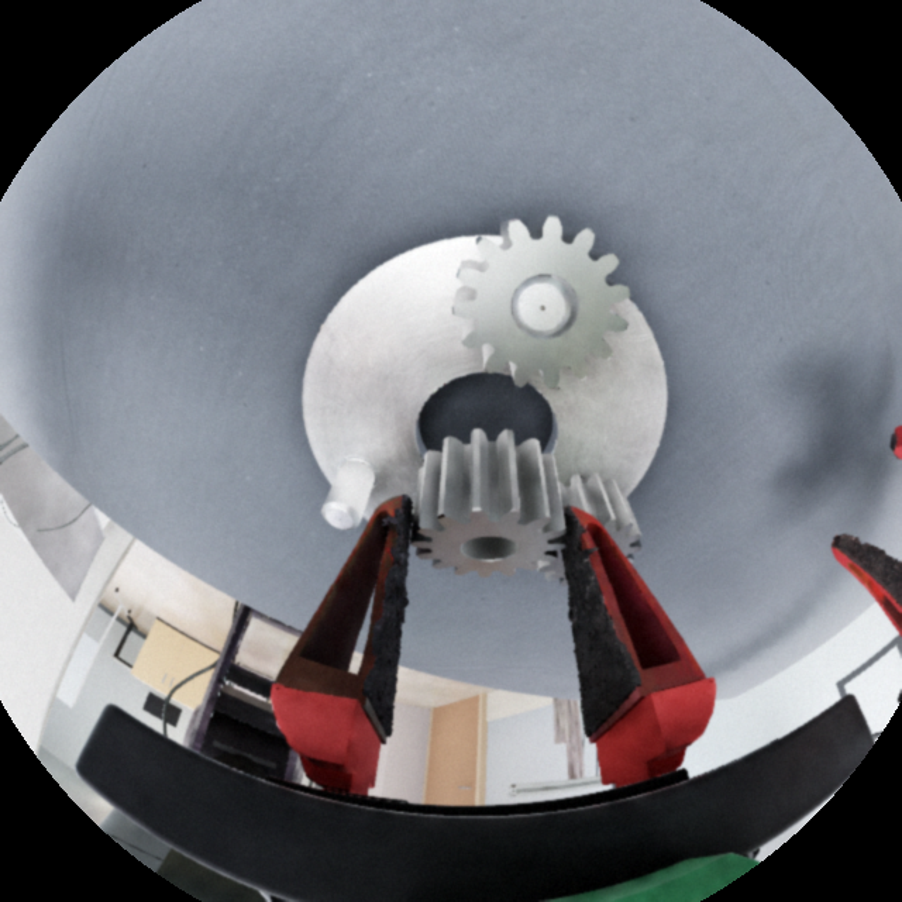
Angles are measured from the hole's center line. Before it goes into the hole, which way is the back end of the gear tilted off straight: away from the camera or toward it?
The back end is tilted 13.3° away from the camera.
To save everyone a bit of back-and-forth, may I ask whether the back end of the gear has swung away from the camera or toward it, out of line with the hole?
Away
